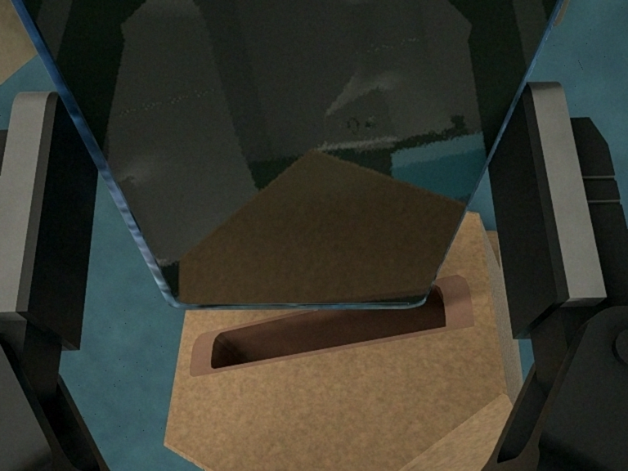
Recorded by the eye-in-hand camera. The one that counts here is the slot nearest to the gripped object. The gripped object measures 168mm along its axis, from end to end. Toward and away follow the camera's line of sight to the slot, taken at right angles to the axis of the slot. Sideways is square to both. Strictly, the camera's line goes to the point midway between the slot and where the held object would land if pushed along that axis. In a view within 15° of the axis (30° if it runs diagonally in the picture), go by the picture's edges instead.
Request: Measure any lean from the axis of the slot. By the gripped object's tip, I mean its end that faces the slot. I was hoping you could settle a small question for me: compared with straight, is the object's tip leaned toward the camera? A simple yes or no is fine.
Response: No
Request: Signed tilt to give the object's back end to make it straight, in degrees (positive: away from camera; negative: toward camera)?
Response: +23.7°
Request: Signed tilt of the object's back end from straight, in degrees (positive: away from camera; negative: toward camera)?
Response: -23.7°
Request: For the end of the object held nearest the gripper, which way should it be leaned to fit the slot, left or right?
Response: left
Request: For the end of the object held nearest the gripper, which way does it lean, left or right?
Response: right
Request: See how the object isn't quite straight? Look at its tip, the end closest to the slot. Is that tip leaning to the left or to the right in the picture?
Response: Left
